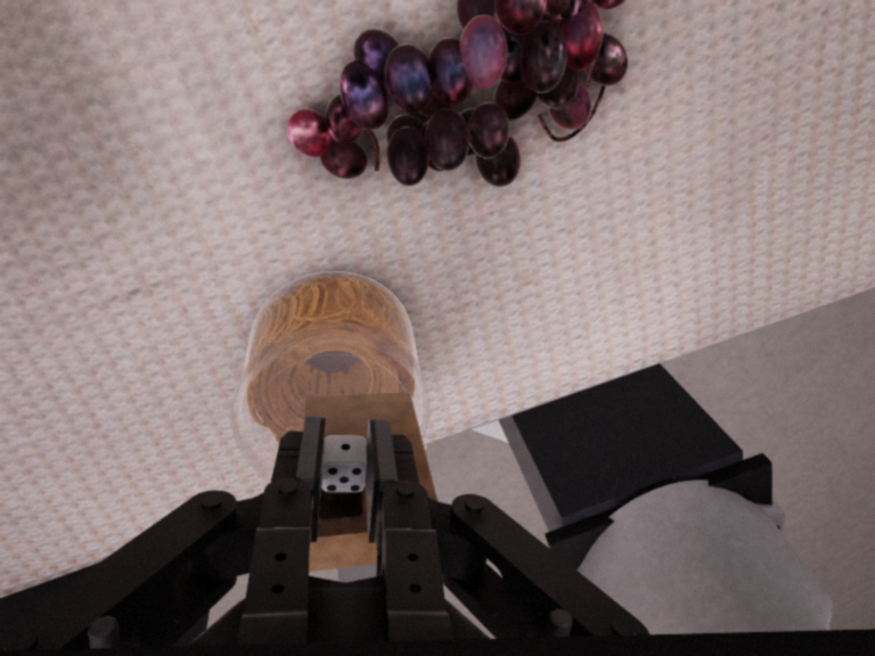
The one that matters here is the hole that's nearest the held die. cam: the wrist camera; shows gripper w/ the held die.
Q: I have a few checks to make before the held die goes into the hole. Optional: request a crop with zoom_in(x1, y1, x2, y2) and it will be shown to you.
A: zoom_in(280, 420, 410, 550)
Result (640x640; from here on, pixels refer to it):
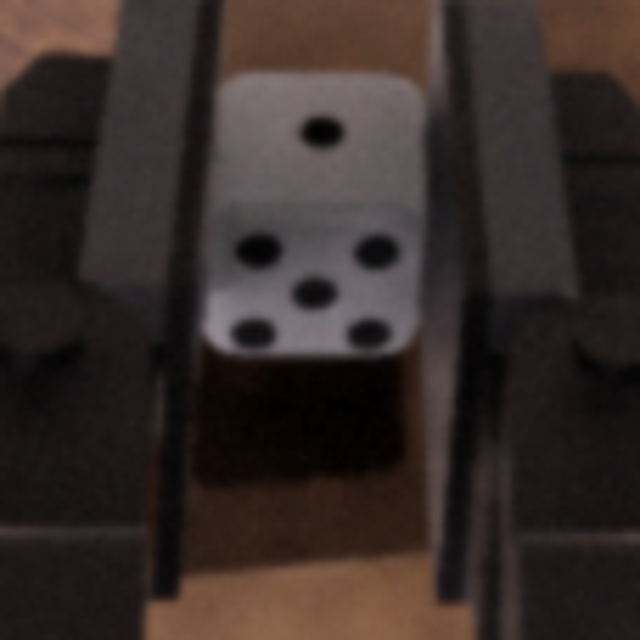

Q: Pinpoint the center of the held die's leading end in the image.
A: (309, 291)

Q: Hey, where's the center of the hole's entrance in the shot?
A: (294, 397)

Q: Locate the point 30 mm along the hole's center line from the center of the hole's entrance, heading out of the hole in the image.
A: (285, 63)

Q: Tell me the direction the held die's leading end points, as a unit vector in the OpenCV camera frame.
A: [-0.14, 0.84, 0.52]

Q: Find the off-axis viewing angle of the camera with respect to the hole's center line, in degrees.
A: 46°

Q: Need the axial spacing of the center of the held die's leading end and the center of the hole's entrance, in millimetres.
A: 6.8 mm

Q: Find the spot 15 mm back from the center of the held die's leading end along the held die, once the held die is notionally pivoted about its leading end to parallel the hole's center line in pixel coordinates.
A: (305, 126)

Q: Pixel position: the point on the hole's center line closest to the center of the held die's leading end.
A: (292, 325)

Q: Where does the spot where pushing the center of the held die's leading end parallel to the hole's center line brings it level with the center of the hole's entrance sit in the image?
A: (310, 362)

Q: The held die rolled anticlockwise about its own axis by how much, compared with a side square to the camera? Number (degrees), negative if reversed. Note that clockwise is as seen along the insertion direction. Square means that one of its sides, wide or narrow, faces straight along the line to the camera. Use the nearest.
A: 3

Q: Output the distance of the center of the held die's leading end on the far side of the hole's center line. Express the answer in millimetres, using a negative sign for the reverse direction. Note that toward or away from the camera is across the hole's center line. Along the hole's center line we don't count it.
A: 3.3

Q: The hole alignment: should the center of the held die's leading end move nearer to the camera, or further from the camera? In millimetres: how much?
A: Nearer, 3.3 mm

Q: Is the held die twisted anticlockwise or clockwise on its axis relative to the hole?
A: Clockwise

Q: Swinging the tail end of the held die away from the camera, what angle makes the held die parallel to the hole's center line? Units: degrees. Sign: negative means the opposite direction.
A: 4

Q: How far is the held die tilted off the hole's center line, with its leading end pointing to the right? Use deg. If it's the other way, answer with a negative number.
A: -4

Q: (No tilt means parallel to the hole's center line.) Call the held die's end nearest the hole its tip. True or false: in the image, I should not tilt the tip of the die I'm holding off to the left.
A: True

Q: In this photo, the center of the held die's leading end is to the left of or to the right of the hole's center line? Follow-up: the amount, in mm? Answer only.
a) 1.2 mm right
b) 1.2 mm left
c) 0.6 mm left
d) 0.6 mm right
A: a
